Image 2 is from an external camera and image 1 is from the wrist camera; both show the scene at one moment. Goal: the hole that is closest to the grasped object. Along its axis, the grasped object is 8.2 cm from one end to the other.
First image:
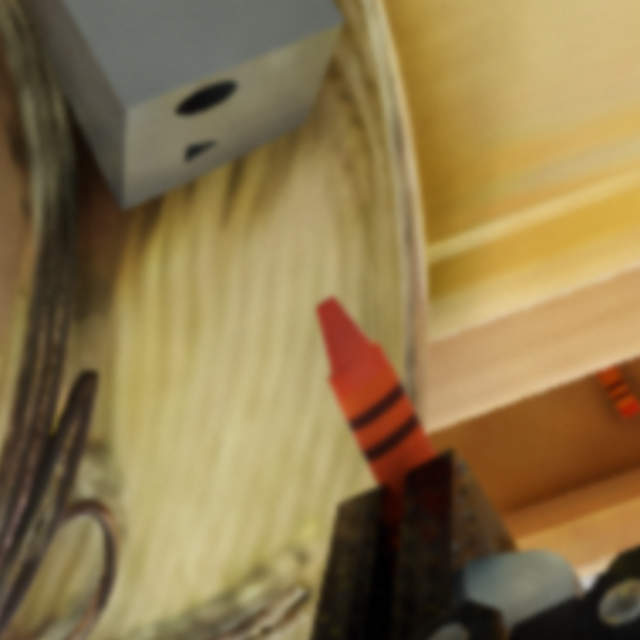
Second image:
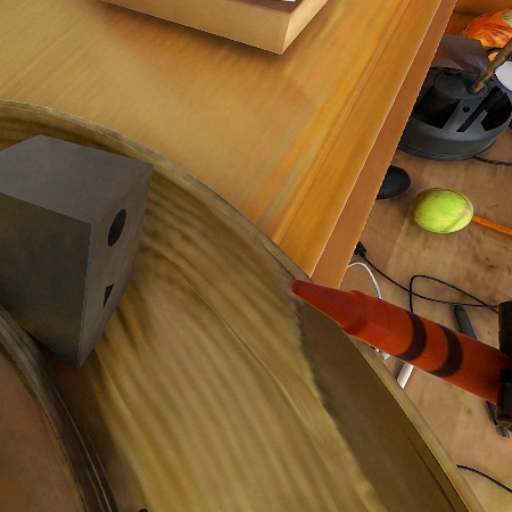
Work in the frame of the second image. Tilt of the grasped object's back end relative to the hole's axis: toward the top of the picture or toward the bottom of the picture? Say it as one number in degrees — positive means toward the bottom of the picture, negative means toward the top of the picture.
6

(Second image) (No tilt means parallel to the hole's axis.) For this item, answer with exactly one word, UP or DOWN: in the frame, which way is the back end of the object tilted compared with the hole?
DOWN

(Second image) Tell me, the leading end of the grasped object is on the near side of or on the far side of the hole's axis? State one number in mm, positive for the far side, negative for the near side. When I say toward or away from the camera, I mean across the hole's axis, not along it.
-1
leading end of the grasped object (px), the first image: x=323, y=299
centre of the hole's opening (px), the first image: x=206, y=98
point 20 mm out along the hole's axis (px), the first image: x=273, y=212
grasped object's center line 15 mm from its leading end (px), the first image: x=371, y=395
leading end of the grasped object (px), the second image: x=293, y=284
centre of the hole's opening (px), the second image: x=117, y=227
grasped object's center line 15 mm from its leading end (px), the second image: x=387, y=327
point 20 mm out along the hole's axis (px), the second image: x=210, y=259
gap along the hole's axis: 35 mm
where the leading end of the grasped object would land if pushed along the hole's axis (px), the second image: x=117, y=225
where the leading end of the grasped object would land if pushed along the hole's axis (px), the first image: x=205, y=97
